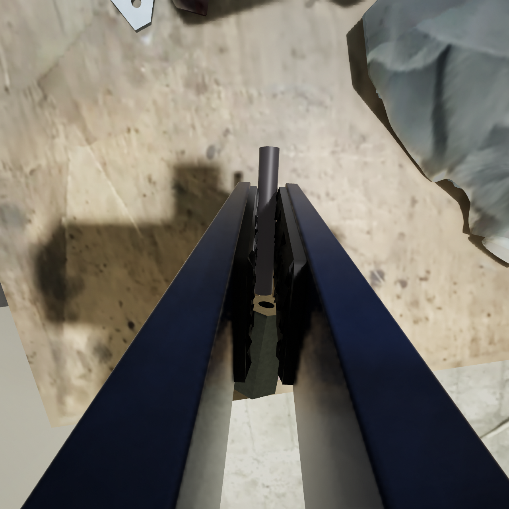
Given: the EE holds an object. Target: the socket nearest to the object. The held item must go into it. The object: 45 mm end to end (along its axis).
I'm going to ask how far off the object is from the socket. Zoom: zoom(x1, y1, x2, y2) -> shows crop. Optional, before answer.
zoom(160, 200, 350, 390)
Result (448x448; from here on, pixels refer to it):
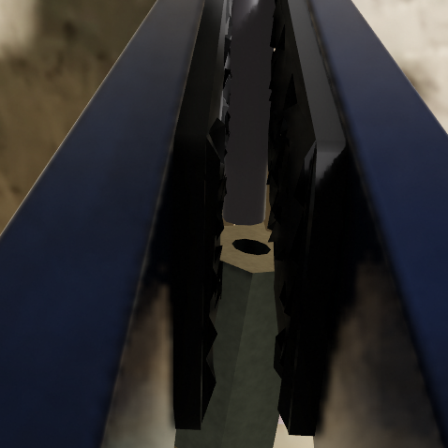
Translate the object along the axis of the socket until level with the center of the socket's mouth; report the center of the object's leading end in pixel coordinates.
(231, 287)
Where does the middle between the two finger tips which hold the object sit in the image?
(250, 59)
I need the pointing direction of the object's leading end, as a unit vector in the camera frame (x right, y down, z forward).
[-0.03, 0.98, 0.21]
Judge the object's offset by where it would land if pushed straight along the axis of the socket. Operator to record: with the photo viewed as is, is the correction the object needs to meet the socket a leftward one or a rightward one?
Rightward
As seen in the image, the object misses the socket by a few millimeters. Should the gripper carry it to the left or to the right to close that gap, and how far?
To the right, 1.9 mm
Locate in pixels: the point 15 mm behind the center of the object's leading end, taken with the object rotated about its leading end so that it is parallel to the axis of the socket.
(262, 113)
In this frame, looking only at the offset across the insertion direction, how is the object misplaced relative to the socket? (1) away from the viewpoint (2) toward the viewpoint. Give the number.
2
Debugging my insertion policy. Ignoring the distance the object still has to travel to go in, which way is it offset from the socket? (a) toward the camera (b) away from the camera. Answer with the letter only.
a
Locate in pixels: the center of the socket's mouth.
(251, 246)
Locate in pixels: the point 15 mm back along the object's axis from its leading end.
(248, 112)
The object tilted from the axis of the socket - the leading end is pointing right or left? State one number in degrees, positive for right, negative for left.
7
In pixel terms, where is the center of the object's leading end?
(243, 218)
